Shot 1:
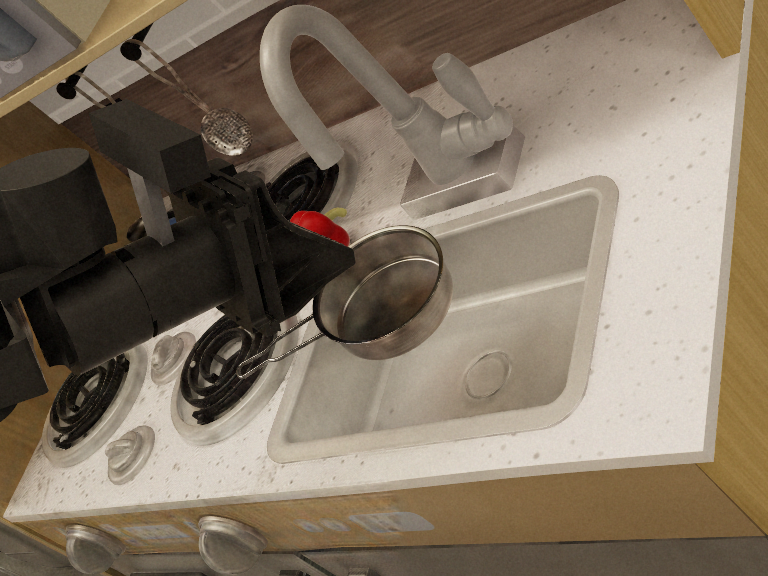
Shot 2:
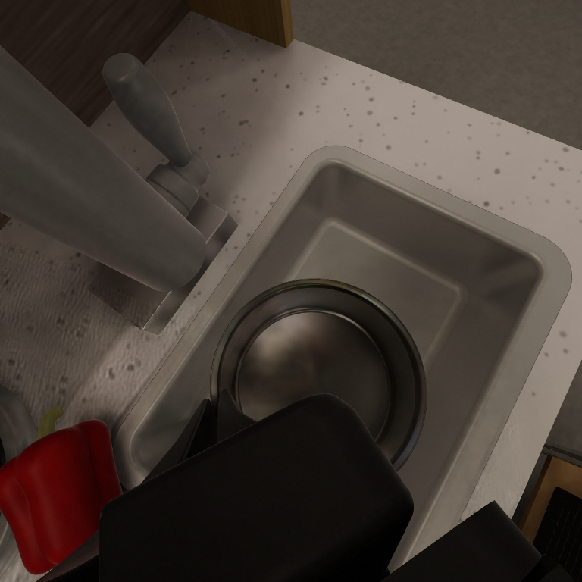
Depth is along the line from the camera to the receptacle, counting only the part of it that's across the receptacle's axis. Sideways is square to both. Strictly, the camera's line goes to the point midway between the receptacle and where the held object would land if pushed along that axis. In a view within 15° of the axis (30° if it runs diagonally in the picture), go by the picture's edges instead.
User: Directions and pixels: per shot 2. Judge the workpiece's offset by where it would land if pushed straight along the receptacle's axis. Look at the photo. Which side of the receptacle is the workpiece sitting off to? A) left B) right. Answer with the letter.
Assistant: A

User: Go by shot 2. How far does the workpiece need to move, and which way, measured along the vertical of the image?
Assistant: 13.4 mm toward the top

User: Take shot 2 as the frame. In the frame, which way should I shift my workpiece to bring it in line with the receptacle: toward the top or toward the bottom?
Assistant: top

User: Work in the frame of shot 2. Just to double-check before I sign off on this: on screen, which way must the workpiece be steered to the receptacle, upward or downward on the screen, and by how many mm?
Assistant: Upward, 13.4 mm

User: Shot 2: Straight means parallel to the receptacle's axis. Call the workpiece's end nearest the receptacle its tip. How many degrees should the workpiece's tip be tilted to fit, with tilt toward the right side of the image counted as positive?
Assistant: 6°

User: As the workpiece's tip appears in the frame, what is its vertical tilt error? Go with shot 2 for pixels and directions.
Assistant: Tip tilted down
